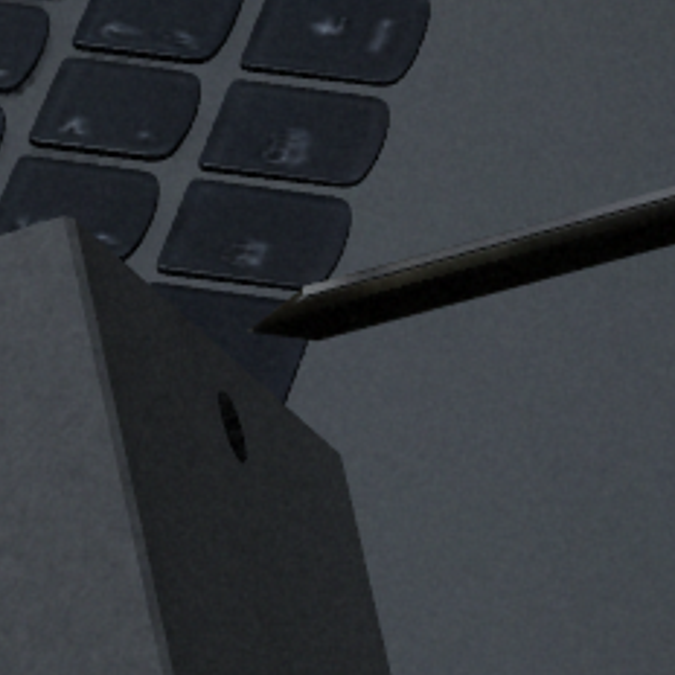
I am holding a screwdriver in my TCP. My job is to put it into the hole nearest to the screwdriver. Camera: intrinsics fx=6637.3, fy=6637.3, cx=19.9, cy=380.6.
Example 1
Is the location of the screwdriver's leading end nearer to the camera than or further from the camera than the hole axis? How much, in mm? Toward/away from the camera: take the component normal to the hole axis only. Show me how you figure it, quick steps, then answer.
Leading end at [246, 332], hole at [231, 424]
Gap along the axis ≈ 4.1 mm
Pushed straight in, it lands at [194, 347]
Its miss has a component of 13.1 px nearer to the camera
Scale that way ≈ 2.86 px/mm
Offset = 13.1 / 2.86 = 4.6 mm
Answer: Nearer, 4.6 mm
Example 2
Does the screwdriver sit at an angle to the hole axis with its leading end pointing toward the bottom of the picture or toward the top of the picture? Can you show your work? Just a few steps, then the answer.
Leading end at [246, 332]
30 mm back along its center line: [633, 228]
If it were straight, that would be at [625, 217]
The difference has a component of 12.6 px toward the bottom of the picture
At about 13.46 px/mm, that's 12.6 / 13.46 = 0.9 mm
Its tail end leans asin(0.9 / 30) = 2° that way, so its leading end points toward the top of the picture
Answer: Up
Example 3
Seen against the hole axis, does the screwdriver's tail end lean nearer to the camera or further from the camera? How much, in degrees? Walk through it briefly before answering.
If it were straight, the screwdriver would be seen about 78° from end-on
It's seen about 85° from end-on
Its tail end leans 85 - 78 = 7° further from the camera, so its leading end points nearer to the camera
Answer: Further, 7 deg
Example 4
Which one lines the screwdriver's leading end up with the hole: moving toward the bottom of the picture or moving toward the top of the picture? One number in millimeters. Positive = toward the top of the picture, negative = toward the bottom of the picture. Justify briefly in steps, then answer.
Leading end at [246, 332], hole at [231, 424]
Gap along the axis ≈ 4.1 mm
Pushed straight in, it lands at [194, 347]
Its miss has a component of 84.3 px toward the top of the picture
Scale that way ≈ 13.22 px/mm
Offset = 84.3 / 13.22 = 6.4 mm
Answer: -6.4
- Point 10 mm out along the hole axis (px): [355, 387]
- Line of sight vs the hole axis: 78 deg
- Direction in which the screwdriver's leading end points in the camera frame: [-0.96, 0.26, 0.13]
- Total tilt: 7 deg
